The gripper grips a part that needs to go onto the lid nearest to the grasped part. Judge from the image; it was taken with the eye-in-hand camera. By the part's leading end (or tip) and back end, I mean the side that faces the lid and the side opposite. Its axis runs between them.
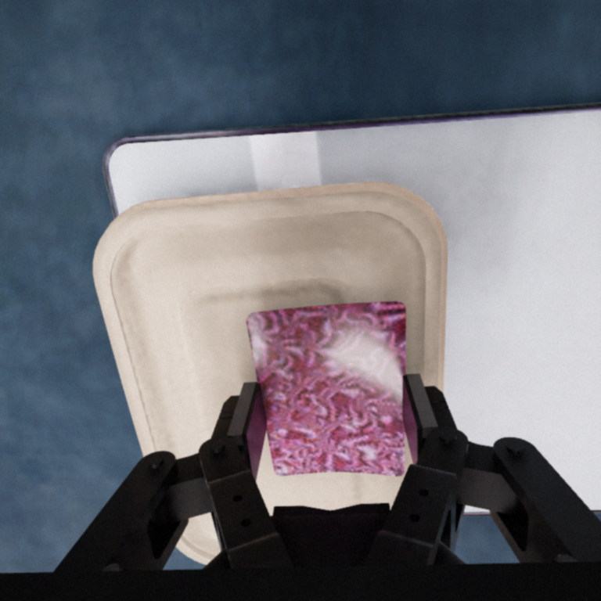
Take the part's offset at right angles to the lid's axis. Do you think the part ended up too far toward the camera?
Yes
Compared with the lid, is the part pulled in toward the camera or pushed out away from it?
Pulled in
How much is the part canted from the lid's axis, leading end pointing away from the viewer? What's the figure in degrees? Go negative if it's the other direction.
-6
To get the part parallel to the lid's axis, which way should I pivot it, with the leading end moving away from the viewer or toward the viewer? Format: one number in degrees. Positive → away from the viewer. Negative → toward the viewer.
6
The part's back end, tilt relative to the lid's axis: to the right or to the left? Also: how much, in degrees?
Right, 2°
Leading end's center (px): [336, 397]
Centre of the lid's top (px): [280, 419]
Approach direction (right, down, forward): [0.06, -0.43, 0.90]
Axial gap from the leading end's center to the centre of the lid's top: 0.011 m
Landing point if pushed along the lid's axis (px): [336, 381]
